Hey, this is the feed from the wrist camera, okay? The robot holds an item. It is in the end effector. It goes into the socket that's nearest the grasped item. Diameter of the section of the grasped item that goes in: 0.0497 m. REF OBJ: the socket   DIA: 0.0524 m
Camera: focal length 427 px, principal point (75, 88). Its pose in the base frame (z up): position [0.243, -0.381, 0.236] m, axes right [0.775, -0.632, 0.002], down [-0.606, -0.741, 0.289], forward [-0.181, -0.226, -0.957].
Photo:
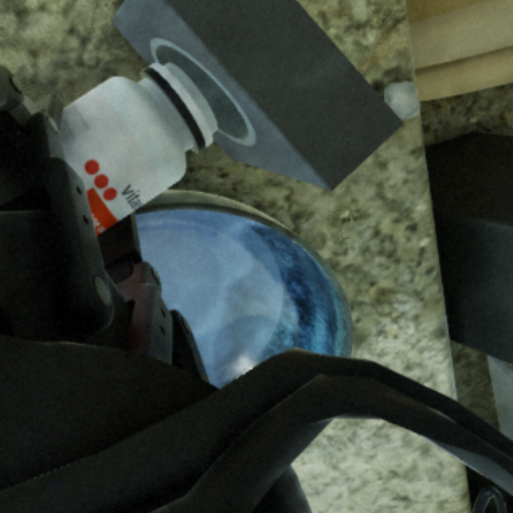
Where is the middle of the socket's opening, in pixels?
(198, 92)
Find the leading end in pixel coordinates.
(191, 96)
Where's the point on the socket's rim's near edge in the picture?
(213, 79)
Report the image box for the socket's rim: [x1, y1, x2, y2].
[155, 44, 248, 139]
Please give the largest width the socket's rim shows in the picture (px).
128
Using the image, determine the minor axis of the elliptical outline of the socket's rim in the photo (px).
33
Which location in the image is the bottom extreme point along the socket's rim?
(244, 139)
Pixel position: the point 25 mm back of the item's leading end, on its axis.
(140, 130)
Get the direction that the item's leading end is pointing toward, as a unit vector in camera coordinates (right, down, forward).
[0.83, -0.55, 0.02]
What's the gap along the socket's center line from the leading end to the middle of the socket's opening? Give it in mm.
4.6 mm
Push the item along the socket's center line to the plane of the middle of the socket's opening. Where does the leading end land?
(199, 89)
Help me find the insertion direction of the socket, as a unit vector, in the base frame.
[0.97, 0.00, -0.24]
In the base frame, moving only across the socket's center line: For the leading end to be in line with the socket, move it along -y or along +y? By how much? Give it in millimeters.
2.0 mm -y
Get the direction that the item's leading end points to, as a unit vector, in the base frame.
[0.98, -0.12, -0.18]
